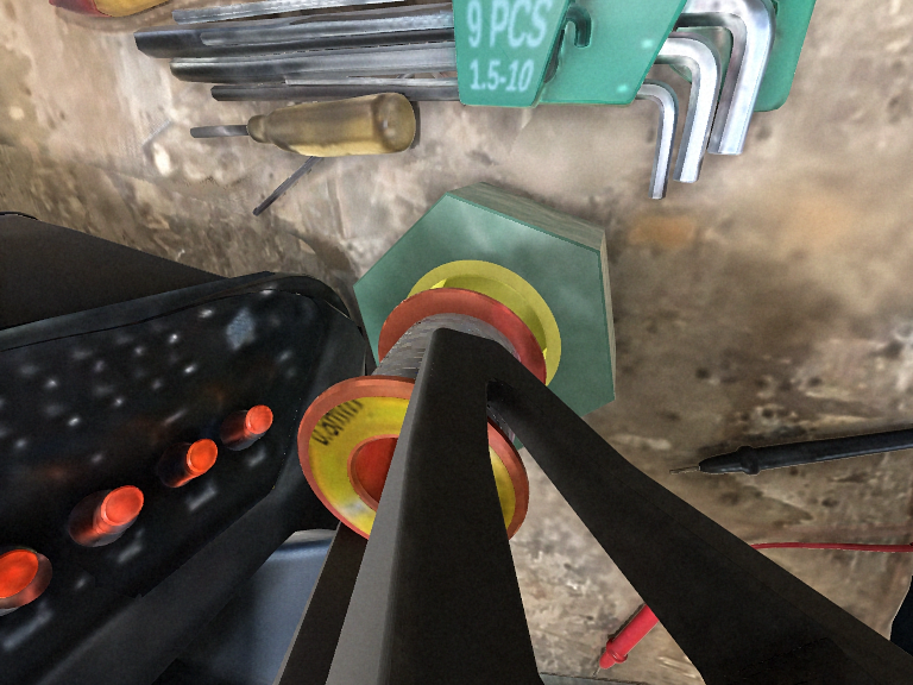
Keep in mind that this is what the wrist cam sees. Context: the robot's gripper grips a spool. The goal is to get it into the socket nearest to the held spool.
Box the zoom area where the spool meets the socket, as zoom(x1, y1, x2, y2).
zoom(300, 120, 660, 480)
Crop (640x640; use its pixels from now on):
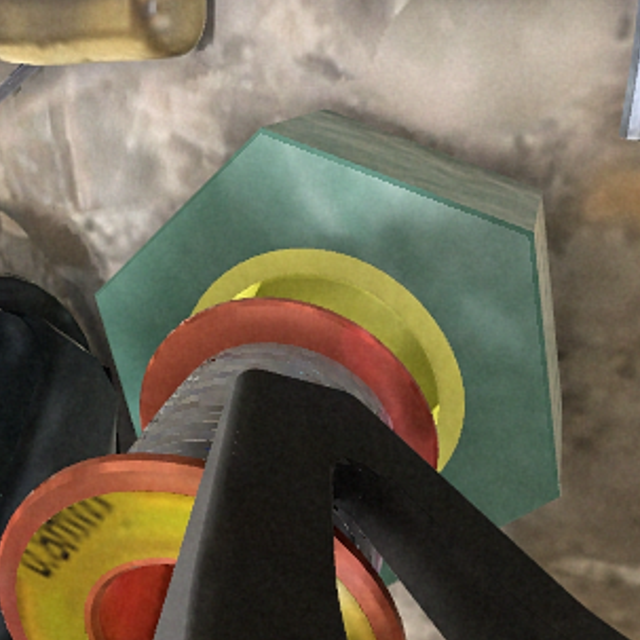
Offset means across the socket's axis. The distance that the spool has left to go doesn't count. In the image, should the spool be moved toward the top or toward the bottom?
Bottom
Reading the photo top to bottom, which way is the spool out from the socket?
Toward the top
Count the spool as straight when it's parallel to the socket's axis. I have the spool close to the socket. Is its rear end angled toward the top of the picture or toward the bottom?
Bottom
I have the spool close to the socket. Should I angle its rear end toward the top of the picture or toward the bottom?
Top
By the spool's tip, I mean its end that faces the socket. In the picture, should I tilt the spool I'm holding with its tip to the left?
No
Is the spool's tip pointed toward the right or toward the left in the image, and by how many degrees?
Toward the left, 4.0°
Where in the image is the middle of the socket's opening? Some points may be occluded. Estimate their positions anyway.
(314, 391)
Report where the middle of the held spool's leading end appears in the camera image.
(285, 433)
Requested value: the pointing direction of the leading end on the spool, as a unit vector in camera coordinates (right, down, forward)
[0.25, -0.49, 0.83]
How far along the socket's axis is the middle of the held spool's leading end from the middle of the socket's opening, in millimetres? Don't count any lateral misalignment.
32 mm
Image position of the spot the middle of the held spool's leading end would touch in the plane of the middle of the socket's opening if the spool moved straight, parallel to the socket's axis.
(338, 359)
